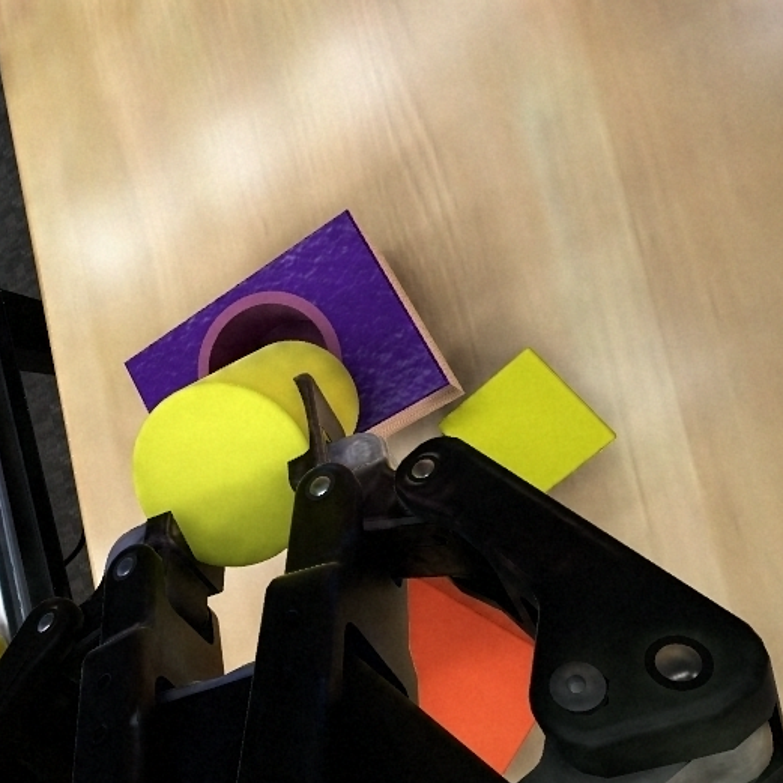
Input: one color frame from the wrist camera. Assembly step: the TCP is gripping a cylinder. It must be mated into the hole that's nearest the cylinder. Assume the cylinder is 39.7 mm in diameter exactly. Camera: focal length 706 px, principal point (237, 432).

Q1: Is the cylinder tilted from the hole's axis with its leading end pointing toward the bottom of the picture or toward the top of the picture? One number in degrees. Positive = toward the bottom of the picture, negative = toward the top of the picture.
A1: -12.1
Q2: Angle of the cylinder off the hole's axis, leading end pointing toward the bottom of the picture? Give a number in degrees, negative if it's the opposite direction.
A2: -12.1
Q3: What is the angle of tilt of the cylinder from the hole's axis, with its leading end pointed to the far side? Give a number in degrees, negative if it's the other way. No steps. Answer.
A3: 8.8
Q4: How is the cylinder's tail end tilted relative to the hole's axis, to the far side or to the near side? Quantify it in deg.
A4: 8.8° to the near side
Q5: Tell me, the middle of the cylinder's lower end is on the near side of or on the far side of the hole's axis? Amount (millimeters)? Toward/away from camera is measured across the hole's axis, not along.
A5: 13.2 mm to the near side
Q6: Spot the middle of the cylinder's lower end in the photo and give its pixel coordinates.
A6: (293, 405)
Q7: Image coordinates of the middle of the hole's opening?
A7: (267, 367)
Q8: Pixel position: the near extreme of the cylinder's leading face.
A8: (358, 416)
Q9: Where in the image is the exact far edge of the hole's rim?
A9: (209, 356)
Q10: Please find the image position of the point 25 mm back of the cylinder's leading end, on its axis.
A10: (275, 423)
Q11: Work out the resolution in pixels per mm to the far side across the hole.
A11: 2.9
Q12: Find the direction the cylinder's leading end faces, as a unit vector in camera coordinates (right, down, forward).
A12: [0.27, -0.23, 0.93]
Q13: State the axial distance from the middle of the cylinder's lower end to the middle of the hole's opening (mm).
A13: 6.2
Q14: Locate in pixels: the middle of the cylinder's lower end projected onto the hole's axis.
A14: (260, 365)
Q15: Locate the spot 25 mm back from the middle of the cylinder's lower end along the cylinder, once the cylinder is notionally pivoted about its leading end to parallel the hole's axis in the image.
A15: (265, 401)
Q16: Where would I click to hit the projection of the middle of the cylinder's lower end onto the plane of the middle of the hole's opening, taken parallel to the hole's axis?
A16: (299, 406)
